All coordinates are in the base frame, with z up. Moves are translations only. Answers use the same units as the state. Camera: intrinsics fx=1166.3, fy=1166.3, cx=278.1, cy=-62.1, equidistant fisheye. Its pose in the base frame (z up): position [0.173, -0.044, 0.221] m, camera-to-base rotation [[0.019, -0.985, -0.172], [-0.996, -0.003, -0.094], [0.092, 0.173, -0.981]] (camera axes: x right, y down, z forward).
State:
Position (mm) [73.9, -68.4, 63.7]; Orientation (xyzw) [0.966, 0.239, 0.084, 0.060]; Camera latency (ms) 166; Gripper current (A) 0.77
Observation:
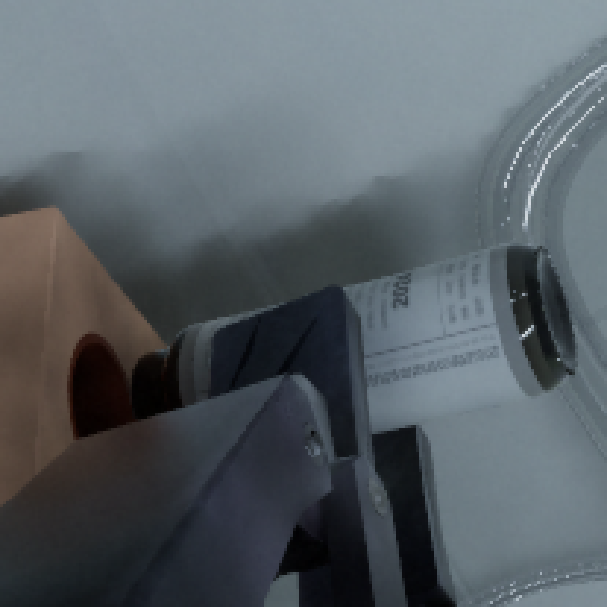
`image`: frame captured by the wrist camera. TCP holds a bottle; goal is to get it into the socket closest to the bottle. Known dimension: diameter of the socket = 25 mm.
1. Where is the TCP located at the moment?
[73.9, -68.4, 63.7]

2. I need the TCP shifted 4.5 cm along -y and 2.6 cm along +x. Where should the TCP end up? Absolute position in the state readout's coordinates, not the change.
[99.9, -113.4, 63.7]
